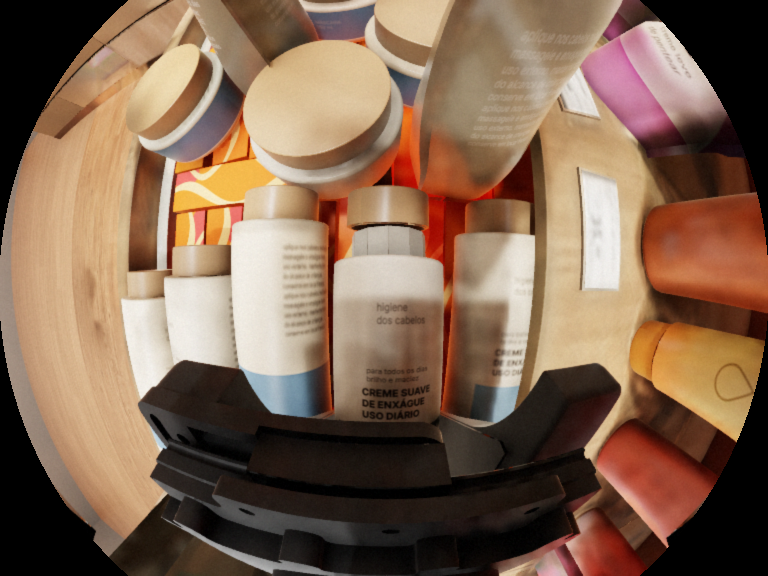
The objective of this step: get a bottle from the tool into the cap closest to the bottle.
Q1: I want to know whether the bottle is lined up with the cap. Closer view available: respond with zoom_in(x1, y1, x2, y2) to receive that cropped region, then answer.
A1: zoom_in(220, 160, 490, 430)
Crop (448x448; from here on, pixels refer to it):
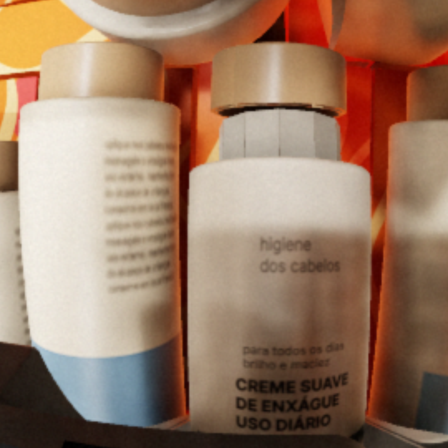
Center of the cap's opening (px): (278, 114)
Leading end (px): (279, 126)
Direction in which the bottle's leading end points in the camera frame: [0.01, -1.00, 0.07]
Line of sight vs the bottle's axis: 75°
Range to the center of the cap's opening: 14.9 cm
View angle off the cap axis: 83°
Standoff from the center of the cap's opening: 4.5 mm
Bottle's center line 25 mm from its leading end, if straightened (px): (279, 202)
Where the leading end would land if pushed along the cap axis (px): (279, 113)
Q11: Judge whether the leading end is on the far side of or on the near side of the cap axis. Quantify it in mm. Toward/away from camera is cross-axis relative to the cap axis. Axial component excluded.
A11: Can't tell exactly from this view: somewhere between 19.0 mm to the near side and 1.0 mm to the far side. I'd look again from closer, or from another side.
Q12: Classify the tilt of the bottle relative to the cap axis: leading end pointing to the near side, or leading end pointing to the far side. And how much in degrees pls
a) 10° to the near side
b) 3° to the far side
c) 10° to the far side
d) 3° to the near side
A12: c
